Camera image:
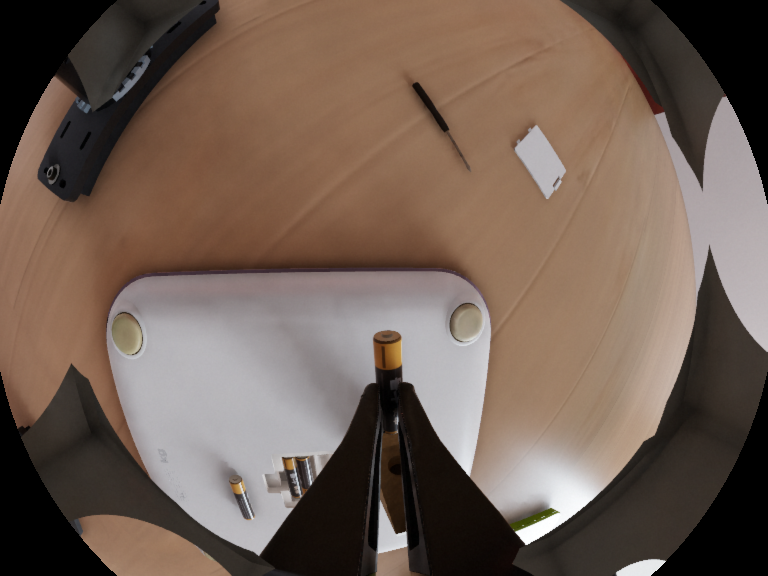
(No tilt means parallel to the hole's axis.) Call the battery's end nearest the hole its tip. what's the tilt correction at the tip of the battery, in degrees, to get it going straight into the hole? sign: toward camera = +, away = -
-20°
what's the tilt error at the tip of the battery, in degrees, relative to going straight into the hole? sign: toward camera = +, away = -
+20°
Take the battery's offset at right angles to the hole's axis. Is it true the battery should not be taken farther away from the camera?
Yes
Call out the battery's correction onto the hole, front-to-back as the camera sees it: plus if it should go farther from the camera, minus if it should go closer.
-8 mm
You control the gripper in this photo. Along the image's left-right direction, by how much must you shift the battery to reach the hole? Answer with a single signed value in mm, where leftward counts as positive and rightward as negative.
-2 mm
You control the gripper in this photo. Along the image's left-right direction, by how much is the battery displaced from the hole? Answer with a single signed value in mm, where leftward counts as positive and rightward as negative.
+2 mm
